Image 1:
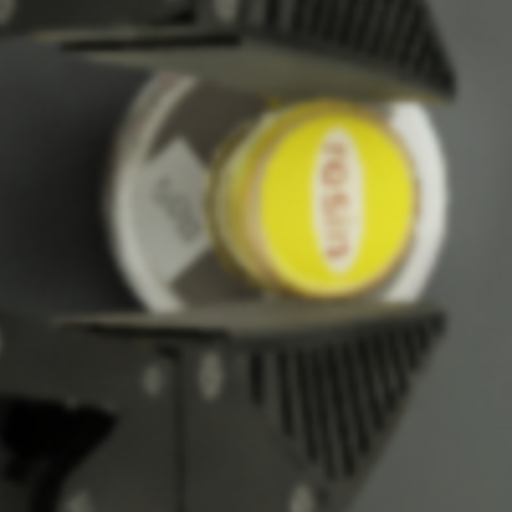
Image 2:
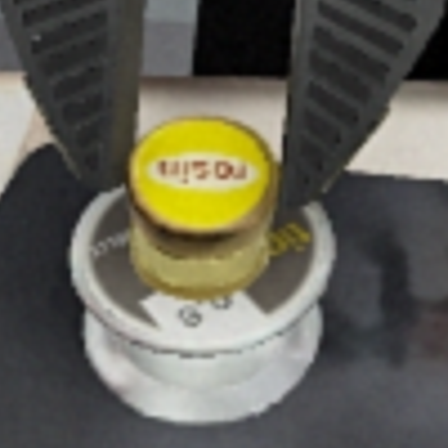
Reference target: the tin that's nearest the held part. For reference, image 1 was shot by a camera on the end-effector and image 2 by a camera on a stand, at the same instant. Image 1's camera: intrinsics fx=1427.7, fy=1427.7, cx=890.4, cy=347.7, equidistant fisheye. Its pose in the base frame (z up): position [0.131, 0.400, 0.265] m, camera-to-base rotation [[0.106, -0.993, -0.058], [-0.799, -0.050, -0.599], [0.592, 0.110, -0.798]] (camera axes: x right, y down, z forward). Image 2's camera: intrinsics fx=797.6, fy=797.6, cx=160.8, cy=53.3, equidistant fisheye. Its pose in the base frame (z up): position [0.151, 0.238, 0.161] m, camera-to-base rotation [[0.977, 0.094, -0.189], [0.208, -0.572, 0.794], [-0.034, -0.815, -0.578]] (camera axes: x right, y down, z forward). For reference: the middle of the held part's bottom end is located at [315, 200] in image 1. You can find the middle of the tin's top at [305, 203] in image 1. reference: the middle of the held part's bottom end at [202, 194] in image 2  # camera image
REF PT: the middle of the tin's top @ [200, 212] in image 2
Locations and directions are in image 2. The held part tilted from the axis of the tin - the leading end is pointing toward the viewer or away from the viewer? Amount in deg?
Away, 11°
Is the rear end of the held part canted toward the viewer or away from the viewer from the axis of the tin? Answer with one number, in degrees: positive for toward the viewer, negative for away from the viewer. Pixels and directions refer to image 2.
11
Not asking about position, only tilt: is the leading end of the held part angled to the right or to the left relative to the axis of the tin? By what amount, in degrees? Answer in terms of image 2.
0°
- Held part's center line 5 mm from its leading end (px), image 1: [328, 200]
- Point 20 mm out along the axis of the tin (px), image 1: [335, 205]
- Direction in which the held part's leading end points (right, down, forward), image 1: [-0.73, -0.09, 0.68]
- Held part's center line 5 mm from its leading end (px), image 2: [202, 179]
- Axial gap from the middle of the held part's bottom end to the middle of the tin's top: 5.7 mm
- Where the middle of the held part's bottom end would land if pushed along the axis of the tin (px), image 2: [202, 213]
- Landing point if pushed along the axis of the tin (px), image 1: [307, 199]
